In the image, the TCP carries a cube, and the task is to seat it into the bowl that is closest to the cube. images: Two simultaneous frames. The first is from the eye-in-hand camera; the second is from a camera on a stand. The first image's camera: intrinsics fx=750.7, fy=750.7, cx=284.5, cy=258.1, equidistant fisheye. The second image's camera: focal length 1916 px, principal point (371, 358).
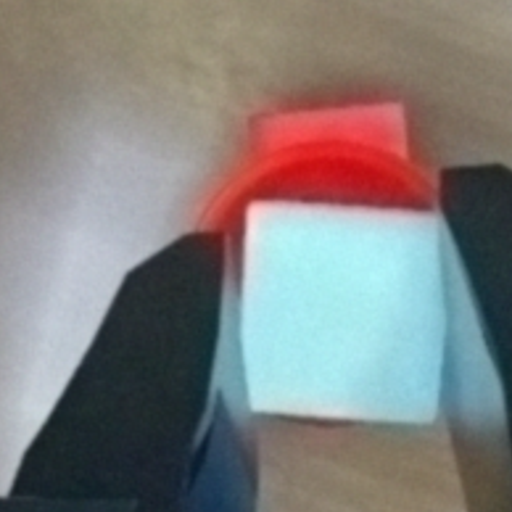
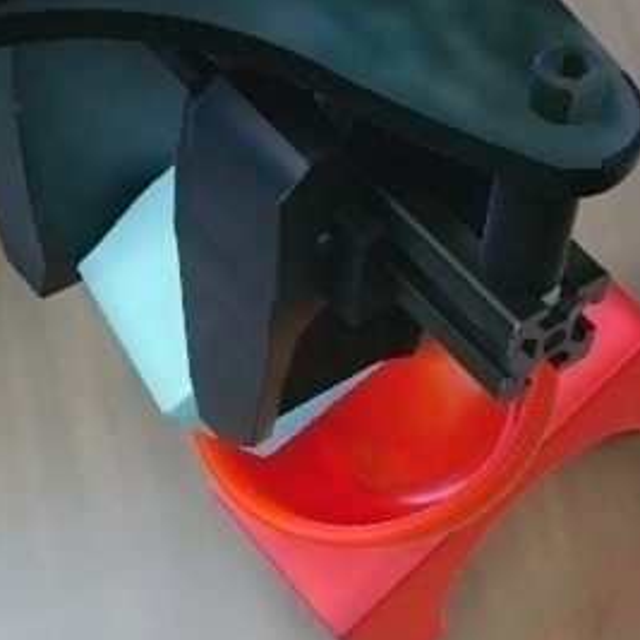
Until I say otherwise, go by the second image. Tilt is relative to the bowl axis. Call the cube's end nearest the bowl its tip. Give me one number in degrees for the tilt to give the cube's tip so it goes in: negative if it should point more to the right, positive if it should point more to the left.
+5°

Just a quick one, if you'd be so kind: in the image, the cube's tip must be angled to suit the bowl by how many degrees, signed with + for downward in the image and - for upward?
+4°

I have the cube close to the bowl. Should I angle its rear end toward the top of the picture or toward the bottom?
Top

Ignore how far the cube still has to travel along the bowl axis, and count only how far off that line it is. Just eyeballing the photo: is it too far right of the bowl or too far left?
It's too far left.
